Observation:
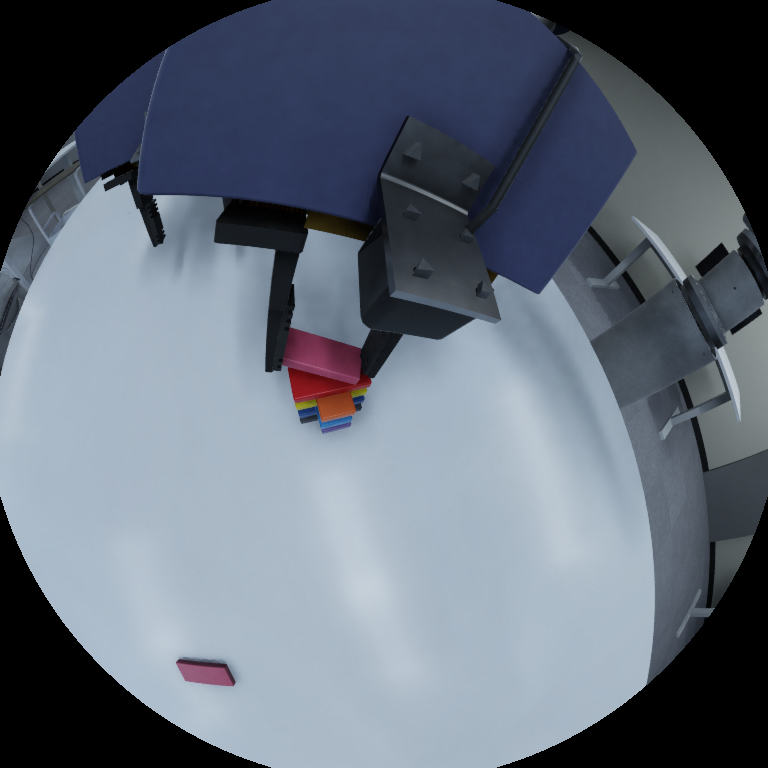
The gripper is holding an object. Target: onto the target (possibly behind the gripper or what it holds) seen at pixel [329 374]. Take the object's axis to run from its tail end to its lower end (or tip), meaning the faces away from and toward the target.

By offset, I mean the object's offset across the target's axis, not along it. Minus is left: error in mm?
-6 mm

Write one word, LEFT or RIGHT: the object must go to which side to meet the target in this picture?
RIGHT

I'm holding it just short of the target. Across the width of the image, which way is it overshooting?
To the left.

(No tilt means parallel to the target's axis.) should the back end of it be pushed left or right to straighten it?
left

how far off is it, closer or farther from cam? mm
farther, 5 mm

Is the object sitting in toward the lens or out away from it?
out

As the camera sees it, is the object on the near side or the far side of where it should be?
the far side

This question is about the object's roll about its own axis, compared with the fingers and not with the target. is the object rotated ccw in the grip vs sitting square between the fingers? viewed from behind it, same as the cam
no

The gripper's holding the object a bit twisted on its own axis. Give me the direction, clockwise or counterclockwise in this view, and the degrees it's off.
Clockwise, 13°

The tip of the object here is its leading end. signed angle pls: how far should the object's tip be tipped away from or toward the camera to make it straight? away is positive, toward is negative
+5°

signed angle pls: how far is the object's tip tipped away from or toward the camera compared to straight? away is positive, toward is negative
-5°

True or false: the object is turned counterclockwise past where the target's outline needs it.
False
